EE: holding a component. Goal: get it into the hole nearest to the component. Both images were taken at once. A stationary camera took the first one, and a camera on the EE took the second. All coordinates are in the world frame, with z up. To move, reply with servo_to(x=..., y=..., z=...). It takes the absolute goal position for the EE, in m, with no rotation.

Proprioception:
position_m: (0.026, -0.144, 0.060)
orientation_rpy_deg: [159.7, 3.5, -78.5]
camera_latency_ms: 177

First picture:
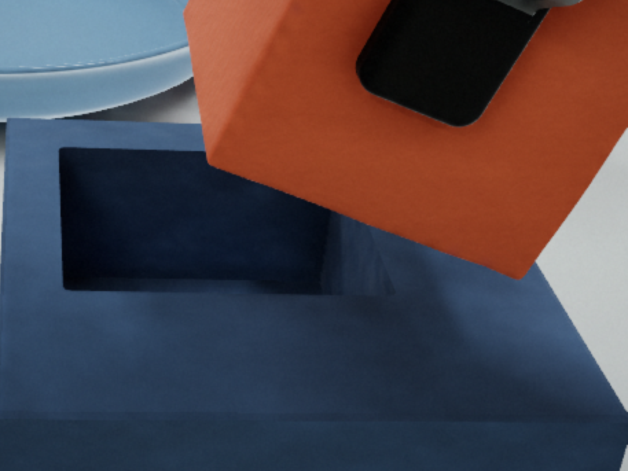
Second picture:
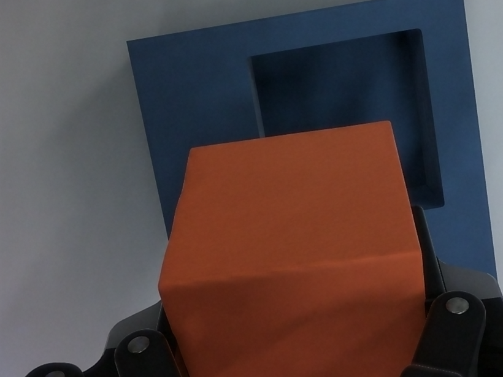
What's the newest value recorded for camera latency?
177 ms
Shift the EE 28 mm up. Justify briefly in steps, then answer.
Now at (0.026, -0.144, 0.060)
Move by (0.000, 0.000, 0.028)
x: 0.026 + 0.000 = 0.026
y: -0.144 + 0.000 = -0.144
z: 0.060 + 0.028 = 0.088
Final answer: servo_to(x=0.026, y=-0.144, z=0.088)
